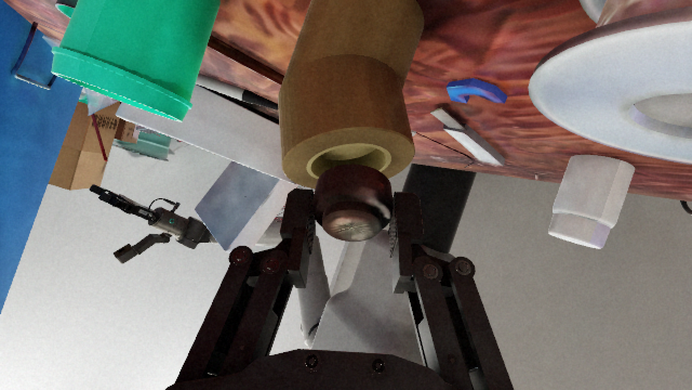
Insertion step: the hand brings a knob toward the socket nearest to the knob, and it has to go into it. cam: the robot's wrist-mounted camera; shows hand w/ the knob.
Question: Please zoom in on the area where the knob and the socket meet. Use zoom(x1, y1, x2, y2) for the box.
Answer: zoom(280, 90, 450, 260)
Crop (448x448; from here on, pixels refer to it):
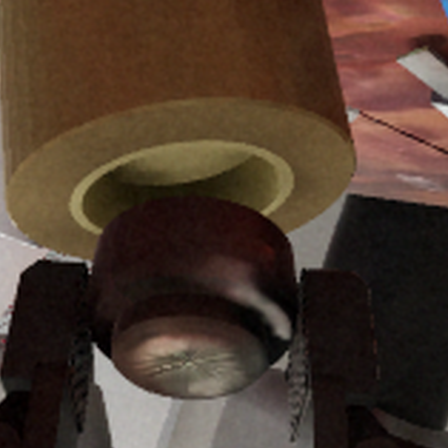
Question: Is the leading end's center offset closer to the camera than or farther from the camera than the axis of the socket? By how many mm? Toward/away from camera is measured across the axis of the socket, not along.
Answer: Closer, 4.7 mm
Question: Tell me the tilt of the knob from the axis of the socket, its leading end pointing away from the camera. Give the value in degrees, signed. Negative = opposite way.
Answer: 16
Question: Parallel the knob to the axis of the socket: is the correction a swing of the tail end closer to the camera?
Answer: No
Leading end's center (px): (194,261)
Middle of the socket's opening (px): (182,198)
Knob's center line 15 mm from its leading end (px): (189,350)
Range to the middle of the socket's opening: 13.5 cm
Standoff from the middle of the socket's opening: 12.5 mm
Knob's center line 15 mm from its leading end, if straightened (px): (208,361)
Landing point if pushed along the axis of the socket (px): (183,184)
